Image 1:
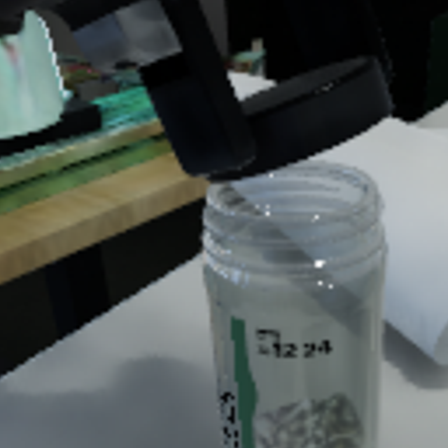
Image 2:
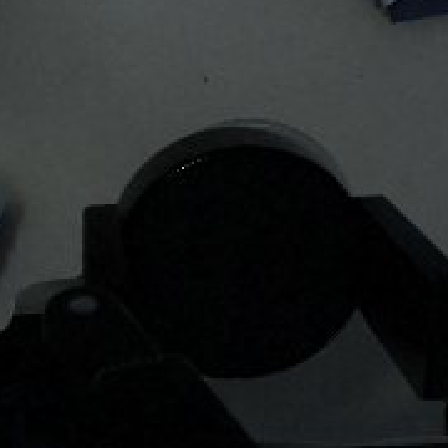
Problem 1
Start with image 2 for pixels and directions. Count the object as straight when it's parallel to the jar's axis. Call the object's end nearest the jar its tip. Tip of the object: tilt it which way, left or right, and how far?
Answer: 7° to the right
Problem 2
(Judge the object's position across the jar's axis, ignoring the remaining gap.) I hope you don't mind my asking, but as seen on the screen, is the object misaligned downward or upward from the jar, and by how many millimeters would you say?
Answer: Downward, 3.2 mm
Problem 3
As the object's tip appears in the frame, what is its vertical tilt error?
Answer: Tip tilted up
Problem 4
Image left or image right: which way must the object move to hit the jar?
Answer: Image right
